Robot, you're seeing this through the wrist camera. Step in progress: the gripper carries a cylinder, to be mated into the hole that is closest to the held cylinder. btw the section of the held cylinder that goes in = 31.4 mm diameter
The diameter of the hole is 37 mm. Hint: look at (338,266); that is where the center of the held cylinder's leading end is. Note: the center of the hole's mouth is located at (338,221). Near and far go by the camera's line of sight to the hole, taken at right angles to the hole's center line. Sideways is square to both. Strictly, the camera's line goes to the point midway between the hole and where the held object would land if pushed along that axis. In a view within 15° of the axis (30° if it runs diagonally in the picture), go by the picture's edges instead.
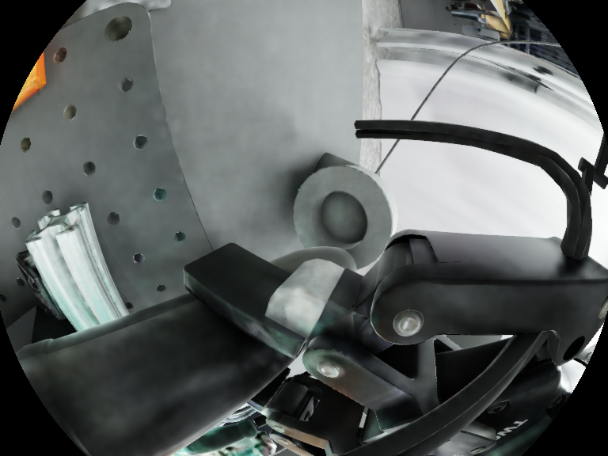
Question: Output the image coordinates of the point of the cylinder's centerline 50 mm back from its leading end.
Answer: (288,301)

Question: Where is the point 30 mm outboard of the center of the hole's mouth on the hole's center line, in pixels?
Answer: (313,235)

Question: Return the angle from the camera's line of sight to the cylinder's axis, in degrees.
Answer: 32°

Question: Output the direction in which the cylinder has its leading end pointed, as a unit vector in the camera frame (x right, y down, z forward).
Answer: [0.55, -0.16, 0.82]

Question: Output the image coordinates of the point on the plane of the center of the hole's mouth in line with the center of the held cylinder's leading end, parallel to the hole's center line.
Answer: (342,262)

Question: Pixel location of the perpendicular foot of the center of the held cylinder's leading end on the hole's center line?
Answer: (333,223)

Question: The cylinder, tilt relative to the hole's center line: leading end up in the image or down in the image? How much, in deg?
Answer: down, 5°

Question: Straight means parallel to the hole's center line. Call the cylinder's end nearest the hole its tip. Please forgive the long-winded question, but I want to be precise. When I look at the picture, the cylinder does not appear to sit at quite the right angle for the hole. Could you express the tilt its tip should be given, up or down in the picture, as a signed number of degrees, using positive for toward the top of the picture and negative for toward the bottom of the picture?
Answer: +5°

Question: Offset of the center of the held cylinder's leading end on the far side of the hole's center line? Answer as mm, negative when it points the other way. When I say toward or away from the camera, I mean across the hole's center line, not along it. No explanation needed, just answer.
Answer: 16.5

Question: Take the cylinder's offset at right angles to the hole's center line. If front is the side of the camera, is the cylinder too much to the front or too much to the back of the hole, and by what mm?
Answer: Too much to the back, 16.5 mm.
